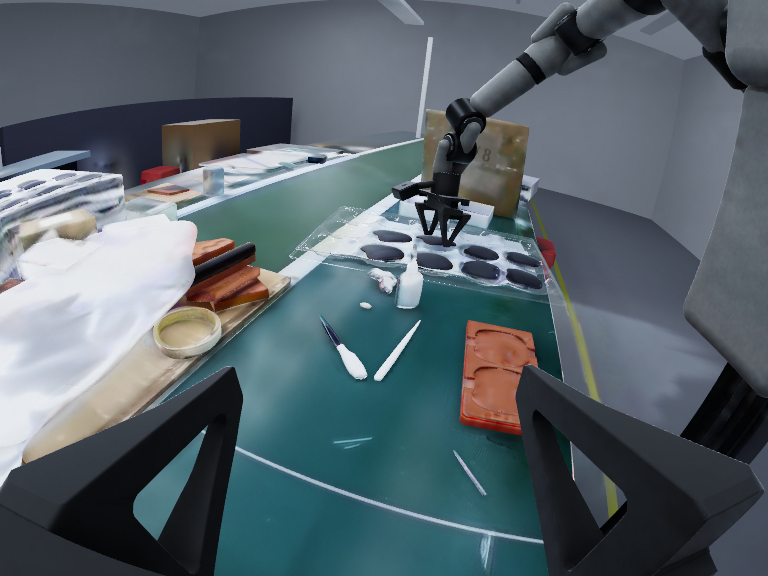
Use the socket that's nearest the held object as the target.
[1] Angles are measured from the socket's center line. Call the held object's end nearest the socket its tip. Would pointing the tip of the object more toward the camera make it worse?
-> Yes
